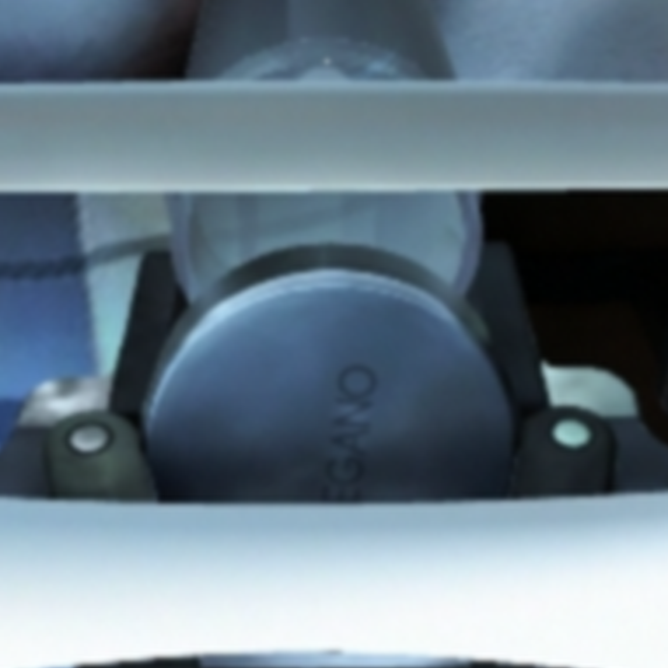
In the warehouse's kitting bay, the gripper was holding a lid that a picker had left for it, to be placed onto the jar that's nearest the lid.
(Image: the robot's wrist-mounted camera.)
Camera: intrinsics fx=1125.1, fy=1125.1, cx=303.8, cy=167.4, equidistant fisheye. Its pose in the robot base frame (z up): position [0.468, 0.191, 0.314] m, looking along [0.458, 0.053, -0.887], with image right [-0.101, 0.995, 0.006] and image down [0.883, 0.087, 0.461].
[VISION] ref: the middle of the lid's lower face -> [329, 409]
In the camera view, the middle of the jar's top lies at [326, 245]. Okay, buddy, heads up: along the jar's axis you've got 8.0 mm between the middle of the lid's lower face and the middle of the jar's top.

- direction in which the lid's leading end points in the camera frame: [0.00, -0.21, 0.98]
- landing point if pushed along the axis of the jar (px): [327, 371]
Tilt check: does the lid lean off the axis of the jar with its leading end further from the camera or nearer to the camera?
further
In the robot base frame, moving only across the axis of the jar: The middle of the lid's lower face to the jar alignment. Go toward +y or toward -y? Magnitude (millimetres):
-y, 2.4 mm
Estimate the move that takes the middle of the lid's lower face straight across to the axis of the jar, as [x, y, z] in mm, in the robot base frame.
[-19.3, -2.4, 0.0]
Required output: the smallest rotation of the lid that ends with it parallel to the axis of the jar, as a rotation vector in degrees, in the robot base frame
[-2, 15, 0]
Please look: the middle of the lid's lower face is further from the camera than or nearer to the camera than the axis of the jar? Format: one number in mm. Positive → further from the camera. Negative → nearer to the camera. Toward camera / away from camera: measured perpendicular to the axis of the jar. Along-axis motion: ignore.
+19.5
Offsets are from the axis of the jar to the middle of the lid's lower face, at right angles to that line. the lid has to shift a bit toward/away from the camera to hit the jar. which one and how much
toward, 19.5 mm
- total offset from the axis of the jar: 19.5 mm
